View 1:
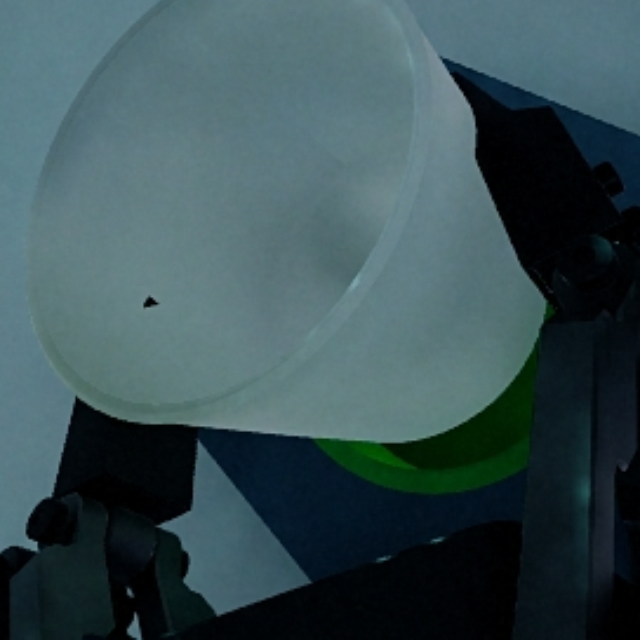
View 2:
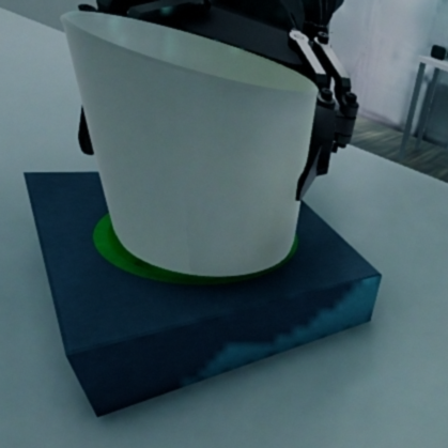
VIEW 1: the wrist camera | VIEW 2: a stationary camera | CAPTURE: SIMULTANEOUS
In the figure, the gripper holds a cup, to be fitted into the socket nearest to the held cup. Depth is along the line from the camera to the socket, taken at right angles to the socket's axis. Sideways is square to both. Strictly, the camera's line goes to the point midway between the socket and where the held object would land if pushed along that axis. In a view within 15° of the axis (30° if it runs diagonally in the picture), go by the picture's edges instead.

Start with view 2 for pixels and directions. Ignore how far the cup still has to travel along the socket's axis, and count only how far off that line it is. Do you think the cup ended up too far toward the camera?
Yes

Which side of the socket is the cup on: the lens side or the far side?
the lens side

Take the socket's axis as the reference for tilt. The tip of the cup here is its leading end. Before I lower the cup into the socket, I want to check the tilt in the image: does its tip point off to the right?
No

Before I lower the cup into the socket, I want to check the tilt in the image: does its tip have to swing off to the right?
Yes

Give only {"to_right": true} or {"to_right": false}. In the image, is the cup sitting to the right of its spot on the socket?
{"to_right": true}

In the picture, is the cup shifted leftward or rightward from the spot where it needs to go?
It's shifted rightward.
